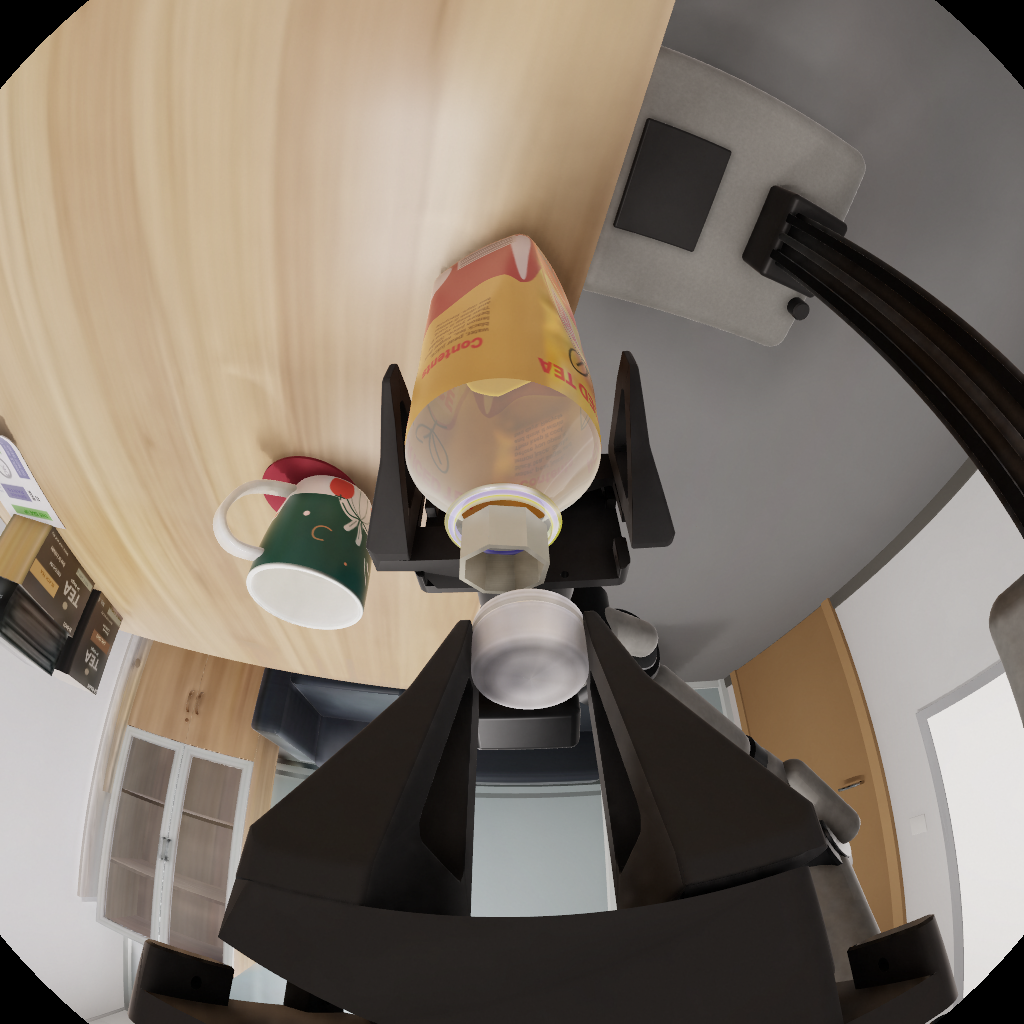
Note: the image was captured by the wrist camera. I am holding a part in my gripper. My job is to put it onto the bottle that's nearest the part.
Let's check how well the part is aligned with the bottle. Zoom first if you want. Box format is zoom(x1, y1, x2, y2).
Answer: zoom(400, 500, 620, 720)
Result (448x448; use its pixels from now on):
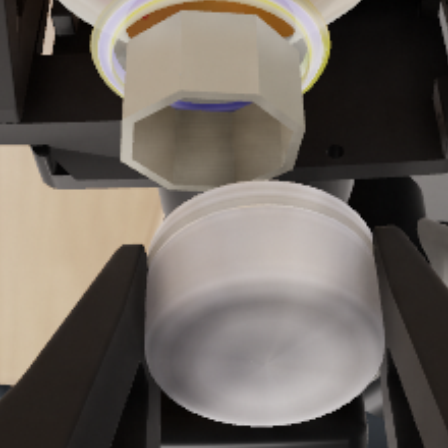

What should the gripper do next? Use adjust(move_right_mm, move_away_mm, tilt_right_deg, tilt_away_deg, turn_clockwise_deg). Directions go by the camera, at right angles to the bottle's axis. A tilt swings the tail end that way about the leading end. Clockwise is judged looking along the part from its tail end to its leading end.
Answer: adjust(-6.2, -12.5, 1, 18, 0)
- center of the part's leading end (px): [262, 267]
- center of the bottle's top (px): [210, 145]
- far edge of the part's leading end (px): [261, 341]
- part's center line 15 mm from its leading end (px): [265, 356]
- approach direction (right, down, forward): [-0.01, -0.75, 0.66]
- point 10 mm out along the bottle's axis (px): [210, 215]
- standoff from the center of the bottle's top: 11 mm
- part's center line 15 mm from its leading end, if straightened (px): [266, 375]
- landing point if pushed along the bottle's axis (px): [259, 195]
